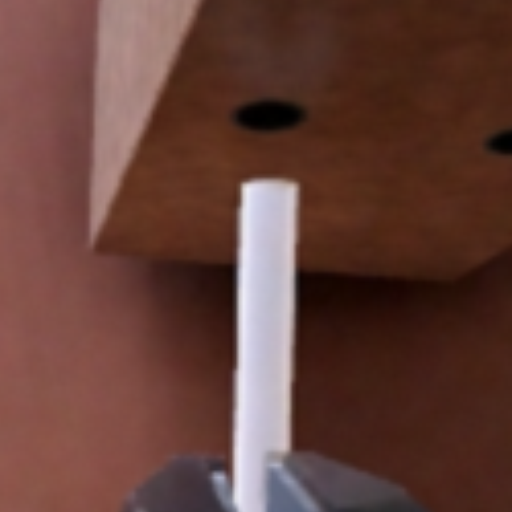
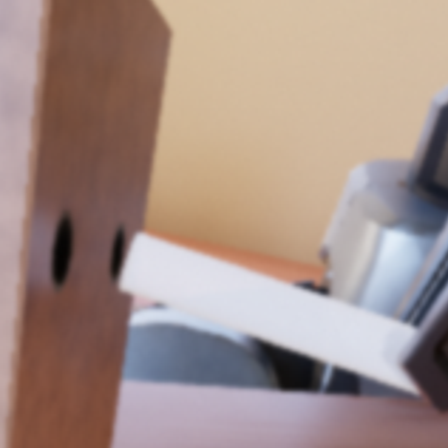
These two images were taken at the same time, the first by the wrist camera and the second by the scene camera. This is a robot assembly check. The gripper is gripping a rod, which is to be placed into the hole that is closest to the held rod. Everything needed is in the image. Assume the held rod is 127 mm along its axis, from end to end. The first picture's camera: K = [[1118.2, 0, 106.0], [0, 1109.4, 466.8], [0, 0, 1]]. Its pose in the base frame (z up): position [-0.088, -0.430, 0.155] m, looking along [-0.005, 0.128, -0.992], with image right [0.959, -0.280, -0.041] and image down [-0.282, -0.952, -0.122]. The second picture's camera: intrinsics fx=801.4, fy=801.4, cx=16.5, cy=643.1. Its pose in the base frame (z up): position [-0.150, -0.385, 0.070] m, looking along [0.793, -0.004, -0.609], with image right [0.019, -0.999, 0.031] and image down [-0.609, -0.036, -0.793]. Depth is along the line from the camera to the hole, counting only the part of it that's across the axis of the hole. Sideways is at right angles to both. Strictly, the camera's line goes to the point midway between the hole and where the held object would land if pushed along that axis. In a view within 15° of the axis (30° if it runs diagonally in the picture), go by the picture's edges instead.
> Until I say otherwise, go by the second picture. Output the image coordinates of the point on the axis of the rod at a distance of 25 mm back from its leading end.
(379, 347)
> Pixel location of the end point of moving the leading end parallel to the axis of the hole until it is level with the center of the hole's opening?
(63, 253)
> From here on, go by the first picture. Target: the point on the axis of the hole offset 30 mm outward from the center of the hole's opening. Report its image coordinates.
(262, 425)
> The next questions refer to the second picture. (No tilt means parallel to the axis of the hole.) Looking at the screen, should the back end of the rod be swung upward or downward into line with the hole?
upward
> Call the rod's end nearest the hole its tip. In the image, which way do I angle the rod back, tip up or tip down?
Tip down
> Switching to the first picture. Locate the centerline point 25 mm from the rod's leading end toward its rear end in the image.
(262, 446)
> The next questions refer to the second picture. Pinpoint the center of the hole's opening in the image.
(62, 252)
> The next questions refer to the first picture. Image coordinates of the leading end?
(269, 185)
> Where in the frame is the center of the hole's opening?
(268, 116)
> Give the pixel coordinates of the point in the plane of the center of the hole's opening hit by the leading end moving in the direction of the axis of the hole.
(270, 117)
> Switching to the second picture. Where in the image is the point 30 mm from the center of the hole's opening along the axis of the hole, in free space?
(383, 287)
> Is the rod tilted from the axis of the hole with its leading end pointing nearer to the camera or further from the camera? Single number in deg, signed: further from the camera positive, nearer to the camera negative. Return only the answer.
-3.2
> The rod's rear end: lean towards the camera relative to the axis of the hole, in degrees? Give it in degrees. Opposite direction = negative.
-3.2
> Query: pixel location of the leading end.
(129, 261)
